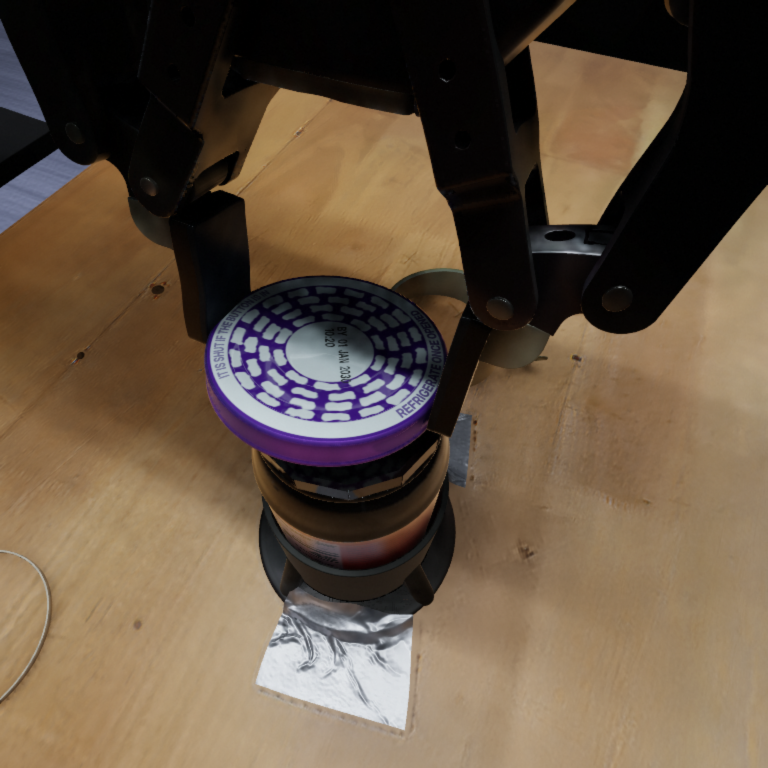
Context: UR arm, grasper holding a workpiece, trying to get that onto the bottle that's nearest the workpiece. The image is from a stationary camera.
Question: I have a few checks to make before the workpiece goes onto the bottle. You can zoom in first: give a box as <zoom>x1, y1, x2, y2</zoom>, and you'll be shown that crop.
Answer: <zoom>190, 240, 560, 610</zoom>
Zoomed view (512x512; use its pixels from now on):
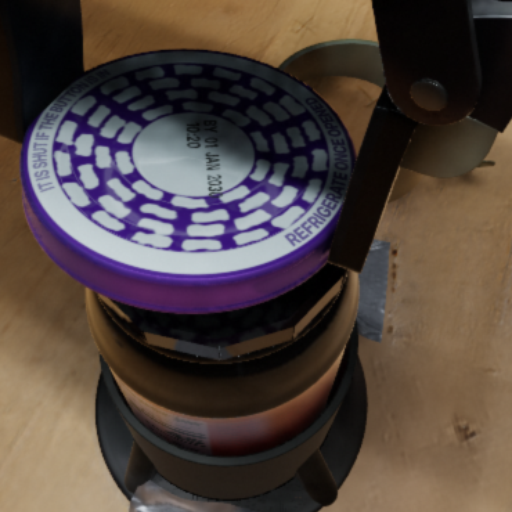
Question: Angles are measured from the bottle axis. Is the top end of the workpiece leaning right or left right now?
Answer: Right
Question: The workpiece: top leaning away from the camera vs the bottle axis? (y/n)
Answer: Yes
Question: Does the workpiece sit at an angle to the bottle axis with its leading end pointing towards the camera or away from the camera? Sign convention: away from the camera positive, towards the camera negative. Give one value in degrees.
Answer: -9
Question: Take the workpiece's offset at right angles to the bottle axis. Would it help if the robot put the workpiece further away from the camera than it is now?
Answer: No
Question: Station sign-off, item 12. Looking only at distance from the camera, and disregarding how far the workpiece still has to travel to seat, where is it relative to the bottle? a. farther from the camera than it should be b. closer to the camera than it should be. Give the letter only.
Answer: a
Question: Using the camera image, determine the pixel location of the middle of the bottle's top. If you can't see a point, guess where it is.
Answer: (219, 216)
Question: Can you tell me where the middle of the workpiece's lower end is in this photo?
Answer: (193, 176)
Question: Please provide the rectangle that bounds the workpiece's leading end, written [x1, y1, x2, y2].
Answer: [22, 76, 354, 314]
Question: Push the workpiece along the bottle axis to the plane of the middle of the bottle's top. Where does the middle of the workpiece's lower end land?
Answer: (197, 209)
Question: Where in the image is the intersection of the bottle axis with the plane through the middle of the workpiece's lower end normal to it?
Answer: (216, 184)
